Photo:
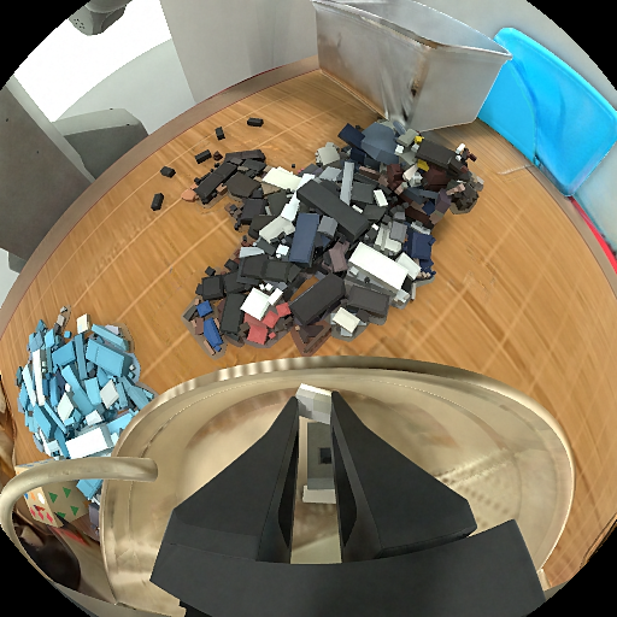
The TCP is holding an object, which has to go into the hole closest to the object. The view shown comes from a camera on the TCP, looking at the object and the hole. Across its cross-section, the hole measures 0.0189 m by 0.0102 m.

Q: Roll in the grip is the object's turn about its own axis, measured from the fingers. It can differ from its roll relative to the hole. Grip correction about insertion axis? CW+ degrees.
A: -20°
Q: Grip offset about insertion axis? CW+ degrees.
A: +20°
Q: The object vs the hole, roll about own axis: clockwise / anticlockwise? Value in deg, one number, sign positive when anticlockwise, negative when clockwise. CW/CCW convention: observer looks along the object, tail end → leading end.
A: -21
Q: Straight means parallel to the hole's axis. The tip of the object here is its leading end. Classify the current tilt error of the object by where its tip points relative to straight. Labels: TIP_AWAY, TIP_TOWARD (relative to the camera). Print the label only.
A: TIP_AWAY
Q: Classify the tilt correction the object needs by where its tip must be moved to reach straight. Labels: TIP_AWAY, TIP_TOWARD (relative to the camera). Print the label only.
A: TIP_TOWARD
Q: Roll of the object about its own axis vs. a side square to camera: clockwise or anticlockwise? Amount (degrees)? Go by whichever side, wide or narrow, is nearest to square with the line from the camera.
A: Clockwise, 19°
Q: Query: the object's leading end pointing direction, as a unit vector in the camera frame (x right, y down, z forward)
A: [0.02, 0.85, 0.52]
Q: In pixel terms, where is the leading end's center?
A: [315, 414]
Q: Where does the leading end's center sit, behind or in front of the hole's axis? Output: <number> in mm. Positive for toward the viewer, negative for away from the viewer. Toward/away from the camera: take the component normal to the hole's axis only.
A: -1.7
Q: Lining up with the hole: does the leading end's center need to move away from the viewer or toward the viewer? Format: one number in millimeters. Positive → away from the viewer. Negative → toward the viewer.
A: -1.7
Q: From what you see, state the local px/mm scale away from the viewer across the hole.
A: 1.5
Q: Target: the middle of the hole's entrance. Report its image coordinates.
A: [338, 454]
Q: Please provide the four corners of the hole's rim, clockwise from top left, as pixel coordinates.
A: [319, 447], [355, 446], [358, 461], [320, 463]
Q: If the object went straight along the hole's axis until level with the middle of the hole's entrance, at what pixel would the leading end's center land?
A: [315, 451]
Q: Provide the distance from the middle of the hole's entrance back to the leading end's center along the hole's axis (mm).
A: 28.3 mm
